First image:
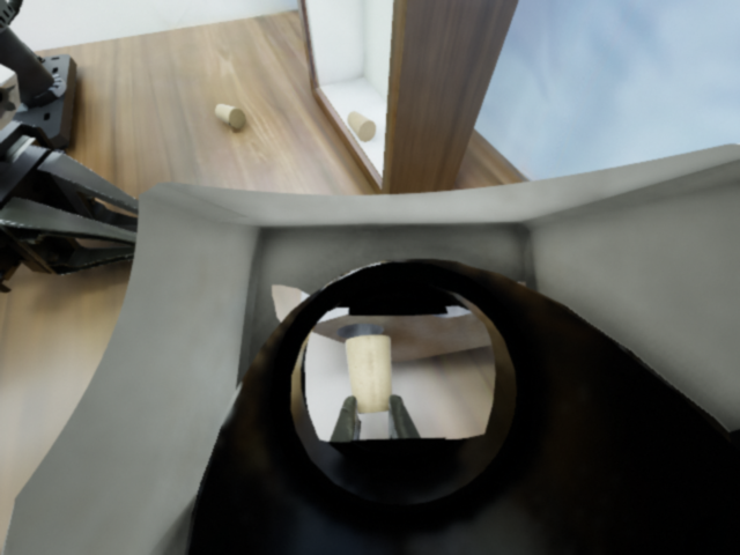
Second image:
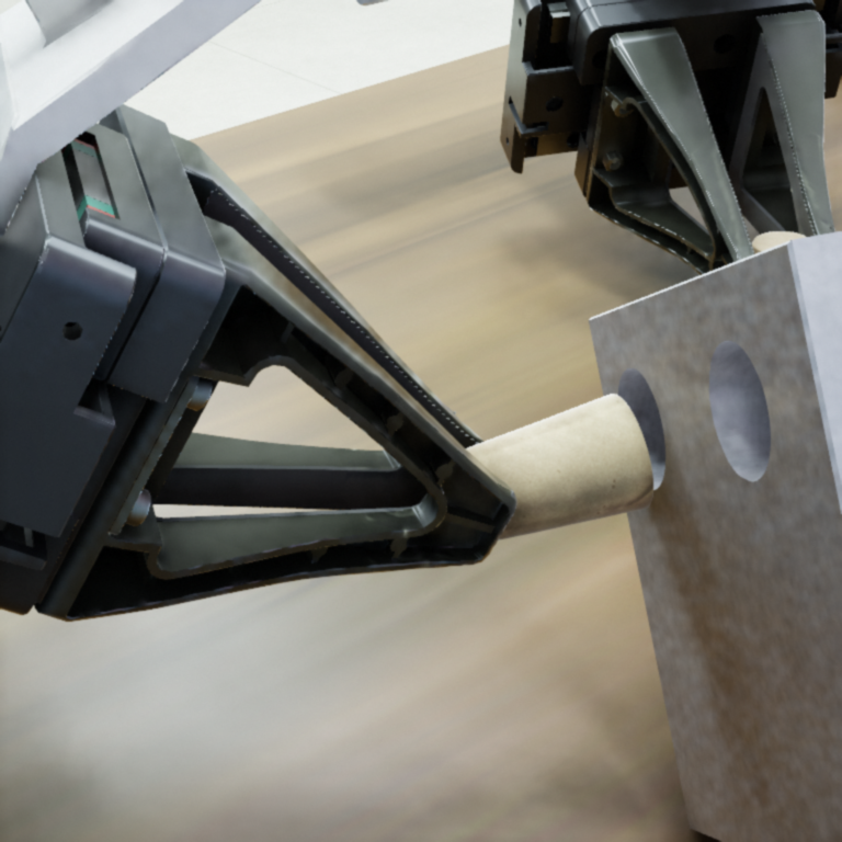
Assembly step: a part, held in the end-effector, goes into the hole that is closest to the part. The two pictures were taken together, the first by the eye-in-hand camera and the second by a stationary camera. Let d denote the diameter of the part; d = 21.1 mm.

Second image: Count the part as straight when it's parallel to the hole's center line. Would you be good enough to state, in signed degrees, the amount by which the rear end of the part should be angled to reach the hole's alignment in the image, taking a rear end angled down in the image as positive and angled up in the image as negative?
-5°
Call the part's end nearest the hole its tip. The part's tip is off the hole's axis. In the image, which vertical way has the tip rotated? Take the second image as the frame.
Up
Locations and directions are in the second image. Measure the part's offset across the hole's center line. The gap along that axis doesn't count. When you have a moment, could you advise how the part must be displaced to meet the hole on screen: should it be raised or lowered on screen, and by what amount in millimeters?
Raised, 3 mm
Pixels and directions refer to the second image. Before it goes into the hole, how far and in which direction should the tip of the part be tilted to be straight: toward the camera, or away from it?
2° away from the camera
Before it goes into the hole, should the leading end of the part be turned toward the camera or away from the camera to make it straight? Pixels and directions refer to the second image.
away
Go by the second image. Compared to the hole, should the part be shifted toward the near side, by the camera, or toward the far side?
Toward the far side, 2 mm.
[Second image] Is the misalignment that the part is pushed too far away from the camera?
No
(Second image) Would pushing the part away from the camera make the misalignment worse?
No
